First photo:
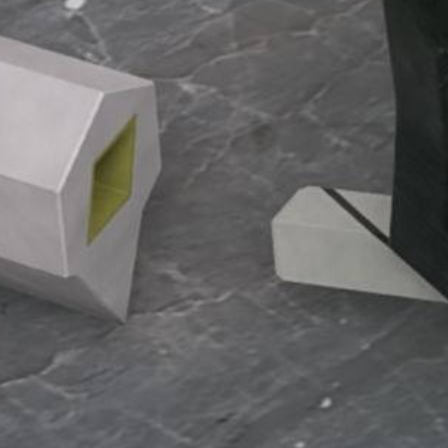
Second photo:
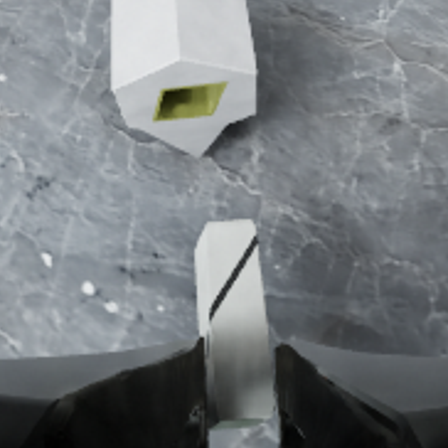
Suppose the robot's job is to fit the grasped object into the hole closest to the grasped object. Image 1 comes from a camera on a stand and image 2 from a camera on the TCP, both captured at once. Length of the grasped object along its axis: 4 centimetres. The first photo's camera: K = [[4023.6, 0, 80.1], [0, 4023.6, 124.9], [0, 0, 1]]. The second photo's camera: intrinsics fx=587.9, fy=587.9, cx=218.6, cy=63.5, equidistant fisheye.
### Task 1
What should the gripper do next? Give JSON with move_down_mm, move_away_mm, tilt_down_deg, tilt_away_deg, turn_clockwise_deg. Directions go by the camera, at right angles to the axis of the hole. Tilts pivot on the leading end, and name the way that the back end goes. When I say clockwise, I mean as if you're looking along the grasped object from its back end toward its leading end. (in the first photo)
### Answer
{"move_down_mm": 0.3, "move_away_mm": -6.3, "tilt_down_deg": 8, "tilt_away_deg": 10, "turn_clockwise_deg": 0}
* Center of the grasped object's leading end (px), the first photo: (286, 231)
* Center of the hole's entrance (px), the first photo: (111, 179)
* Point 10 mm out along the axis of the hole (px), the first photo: (167, 196)
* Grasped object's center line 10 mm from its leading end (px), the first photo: (340, 238)
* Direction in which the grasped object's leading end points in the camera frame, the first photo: [-0.81, -0.09, 0.58]
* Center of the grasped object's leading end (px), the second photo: (223, 230)
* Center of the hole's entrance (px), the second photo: (188, 102)
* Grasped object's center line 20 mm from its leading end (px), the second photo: (231, 321)
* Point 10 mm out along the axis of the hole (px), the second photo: (191, 144)
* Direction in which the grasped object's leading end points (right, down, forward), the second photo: [-0.07, -0.69, 0.72]
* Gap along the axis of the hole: 28.3 mm
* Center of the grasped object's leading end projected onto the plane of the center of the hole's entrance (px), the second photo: (210, 109)
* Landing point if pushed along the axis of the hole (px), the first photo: (128, 183)
